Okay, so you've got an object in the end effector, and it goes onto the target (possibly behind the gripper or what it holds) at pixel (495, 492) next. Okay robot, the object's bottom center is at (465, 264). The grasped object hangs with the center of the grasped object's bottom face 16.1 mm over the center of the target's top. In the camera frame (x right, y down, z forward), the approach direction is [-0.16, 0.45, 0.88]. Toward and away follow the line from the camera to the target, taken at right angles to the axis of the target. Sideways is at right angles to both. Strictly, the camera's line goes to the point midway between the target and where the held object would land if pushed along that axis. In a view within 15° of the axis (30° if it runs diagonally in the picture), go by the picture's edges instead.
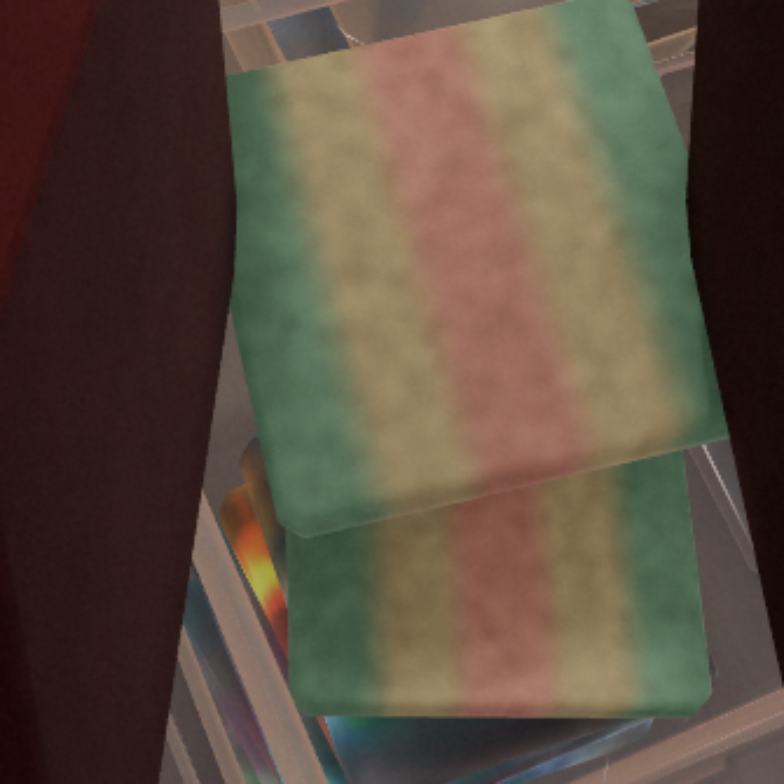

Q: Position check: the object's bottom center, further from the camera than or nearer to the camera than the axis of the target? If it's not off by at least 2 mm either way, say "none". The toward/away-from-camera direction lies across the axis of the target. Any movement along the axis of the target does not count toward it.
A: none
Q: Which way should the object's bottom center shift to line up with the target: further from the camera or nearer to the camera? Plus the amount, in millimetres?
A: 1 mm nearer
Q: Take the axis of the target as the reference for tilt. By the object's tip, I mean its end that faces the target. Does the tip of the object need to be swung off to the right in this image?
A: No.
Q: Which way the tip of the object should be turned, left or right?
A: It should be turned to the left.
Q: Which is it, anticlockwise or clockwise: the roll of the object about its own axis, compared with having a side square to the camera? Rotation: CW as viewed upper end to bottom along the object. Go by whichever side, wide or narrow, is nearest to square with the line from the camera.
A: anticlockwise
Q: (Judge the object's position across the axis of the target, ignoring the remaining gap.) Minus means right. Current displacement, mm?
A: 6 mm
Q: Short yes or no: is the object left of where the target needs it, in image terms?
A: Yes
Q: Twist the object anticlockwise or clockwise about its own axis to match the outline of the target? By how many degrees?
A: 11 degrees clockwise
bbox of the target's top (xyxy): [284, 288, 721, 709]
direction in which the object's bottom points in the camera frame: [0.04, 0.48, 0.88]
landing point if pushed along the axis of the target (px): (398, 405)
